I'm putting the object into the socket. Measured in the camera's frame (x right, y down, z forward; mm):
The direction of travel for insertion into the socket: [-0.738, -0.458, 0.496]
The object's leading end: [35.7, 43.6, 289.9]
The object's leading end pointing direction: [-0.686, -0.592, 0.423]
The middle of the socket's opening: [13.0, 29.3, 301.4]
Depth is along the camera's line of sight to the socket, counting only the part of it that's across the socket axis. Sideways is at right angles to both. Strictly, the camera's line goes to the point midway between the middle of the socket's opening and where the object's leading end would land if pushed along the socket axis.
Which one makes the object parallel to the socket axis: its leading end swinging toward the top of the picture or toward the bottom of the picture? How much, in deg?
down, 8 degrees

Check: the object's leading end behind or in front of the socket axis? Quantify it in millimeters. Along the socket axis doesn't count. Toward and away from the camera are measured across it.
behind, 3.4 mm

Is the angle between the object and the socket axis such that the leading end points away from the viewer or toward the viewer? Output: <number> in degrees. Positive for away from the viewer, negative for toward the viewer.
-5
